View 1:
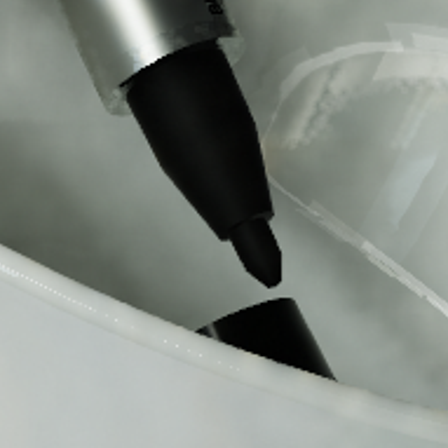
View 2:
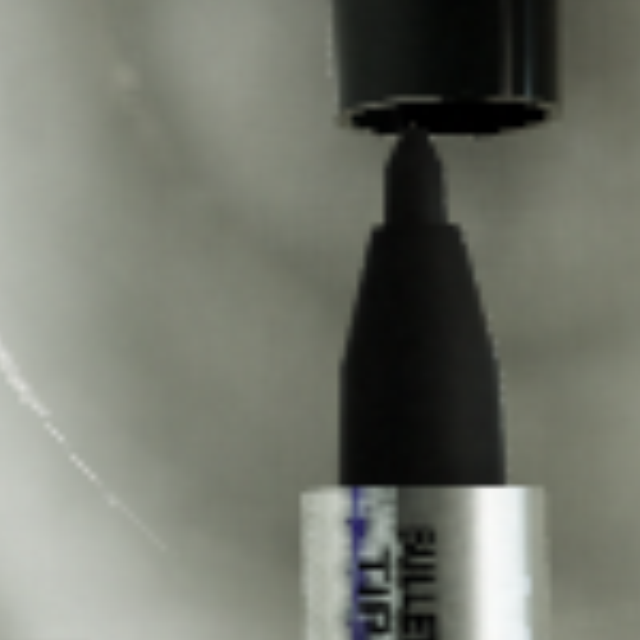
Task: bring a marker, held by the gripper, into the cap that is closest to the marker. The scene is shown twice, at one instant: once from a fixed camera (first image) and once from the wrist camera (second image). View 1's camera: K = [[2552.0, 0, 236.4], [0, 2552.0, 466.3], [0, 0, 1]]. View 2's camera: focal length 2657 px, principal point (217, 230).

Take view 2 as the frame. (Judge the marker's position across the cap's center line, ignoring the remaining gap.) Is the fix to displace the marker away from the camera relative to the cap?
Yes

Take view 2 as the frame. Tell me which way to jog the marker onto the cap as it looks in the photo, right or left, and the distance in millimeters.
Right, 2 millimeters

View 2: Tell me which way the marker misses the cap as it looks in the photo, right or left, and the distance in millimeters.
Left, 2 millimeters

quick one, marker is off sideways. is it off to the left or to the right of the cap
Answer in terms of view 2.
to the left
